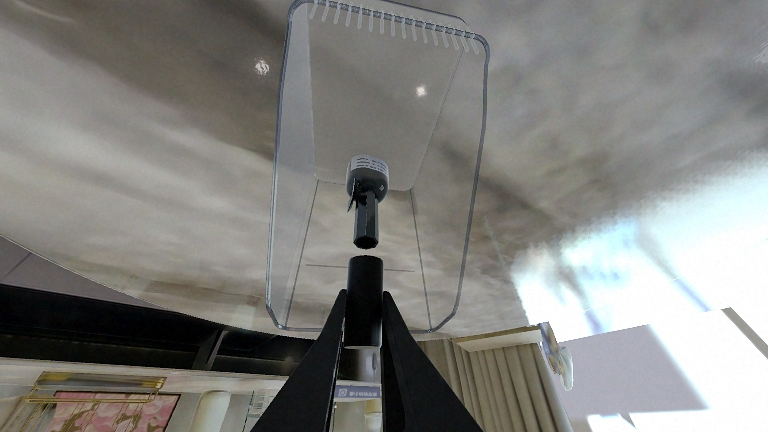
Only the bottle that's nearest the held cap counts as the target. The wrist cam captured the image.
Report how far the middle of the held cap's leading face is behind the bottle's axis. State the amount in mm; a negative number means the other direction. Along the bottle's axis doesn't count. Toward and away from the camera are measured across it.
0
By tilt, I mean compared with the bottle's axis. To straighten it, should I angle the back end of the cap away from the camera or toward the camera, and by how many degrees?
Toward the camera, 8 degrees
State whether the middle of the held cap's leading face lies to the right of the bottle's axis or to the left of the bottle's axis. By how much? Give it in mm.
0 mm
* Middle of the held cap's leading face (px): (366, 262)
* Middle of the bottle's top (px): (365, 242)
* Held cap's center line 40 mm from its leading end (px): (362, 338)
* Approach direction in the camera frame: [-0.03, -0.76, 0.65]
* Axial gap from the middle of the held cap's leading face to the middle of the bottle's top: 14 mm
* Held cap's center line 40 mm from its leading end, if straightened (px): (364, 336)
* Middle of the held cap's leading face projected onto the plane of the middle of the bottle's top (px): (366, 242)
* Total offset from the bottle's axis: 1 mm
